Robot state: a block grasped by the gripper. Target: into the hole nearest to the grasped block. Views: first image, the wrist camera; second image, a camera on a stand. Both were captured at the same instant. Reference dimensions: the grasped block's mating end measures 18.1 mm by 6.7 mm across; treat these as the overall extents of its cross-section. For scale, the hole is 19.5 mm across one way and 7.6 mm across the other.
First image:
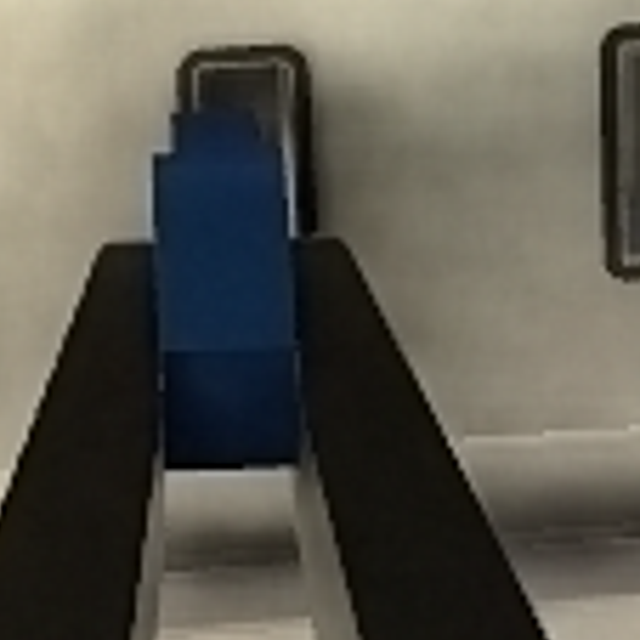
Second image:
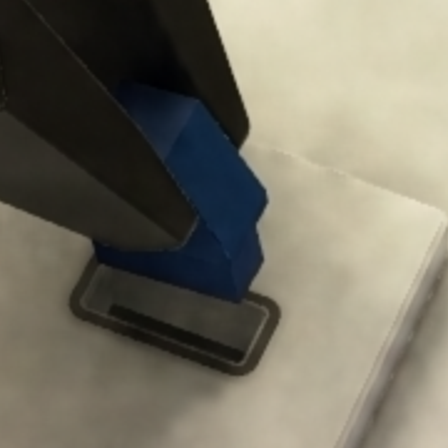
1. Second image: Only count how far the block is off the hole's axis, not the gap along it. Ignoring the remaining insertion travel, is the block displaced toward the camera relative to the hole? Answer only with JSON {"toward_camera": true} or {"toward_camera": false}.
{"toward_camera": false}
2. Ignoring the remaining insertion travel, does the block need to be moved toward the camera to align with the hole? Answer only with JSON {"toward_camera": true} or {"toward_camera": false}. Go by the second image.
{"toward_camera": true}
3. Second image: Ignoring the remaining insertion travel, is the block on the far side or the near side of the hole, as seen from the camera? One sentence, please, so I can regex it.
It is on the far side.
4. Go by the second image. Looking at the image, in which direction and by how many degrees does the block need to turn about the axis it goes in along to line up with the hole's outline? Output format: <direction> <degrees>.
counterclockwise 2
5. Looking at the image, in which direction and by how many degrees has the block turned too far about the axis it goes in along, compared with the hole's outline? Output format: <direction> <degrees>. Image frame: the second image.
clockwise 2
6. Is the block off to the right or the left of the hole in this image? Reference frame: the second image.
The right
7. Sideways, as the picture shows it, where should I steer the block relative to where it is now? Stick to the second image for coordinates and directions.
Further left
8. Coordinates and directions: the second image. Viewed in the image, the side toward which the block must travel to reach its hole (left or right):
Left
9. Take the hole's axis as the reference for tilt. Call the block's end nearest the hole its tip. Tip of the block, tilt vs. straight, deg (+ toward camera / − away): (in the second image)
5°
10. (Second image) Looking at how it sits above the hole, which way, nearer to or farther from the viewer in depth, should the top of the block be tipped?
Toward the viewer
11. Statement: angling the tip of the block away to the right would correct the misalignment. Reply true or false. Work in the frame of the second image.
false
